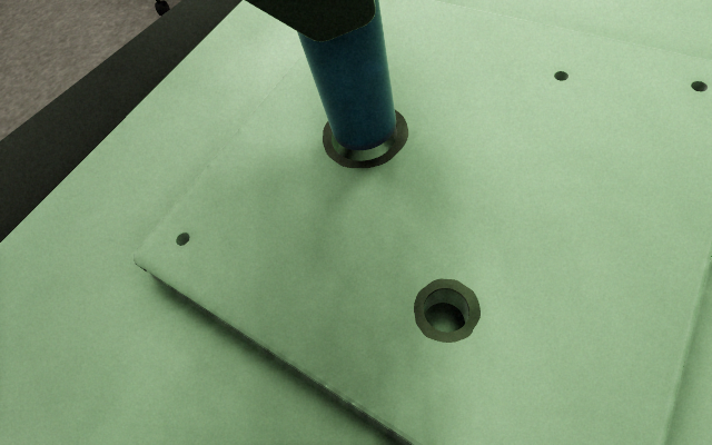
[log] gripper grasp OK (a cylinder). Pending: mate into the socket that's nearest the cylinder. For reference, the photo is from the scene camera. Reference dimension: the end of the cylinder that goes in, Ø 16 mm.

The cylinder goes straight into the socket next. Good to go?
Yes. It's lined up and straight, so push it straight in.

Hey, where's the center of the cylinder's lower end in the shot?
(364, 126)

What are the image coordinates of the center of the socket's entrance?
(363, 133)

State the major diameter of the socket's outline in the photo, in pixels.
67 px

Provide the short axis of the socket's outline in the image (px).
51 px

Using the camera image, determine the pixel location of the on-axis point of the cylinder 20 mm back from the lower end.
(348, 60)

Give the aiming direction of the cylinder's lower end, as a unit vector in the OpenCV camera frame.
[0.18, 0.47, 0.86]

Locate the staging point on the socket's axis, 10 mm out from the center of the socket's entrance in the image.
(358, 105)

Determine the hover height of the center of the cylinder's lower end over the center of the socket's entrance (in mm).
3 mm

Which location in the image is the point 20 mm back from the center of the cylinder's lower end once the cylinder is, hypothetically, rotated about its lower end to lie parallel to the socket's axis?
(351, 60)

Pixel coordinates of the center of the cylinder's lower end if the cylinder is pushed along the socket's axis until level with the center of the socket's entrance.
(365, 134)
